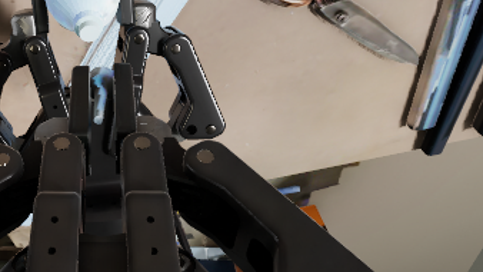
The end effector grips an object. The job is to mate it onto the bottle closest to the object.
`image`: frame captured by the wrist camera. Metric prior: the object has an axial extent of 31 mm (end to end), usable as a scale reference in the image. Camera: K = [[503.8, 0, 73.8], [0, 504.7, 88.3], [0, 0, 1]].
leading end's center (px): (101, 81)
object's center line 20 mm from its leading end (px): (99, 103)
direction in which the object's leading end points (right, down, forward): [0.10, -0.40, 0.91]
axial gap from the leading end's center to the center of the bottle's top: 31 mm
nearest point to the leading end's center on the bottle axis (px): (97, 82)
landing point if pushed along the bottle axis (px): (93, 33)
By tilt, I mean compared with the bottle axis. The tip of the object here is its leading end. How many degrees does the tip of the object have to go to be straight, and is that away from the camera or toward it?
22.0°, toward the camera
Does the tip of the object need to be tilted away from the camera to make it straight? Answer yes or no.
no
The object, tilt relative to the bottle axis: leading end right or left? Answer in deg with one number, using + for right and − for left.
6.5
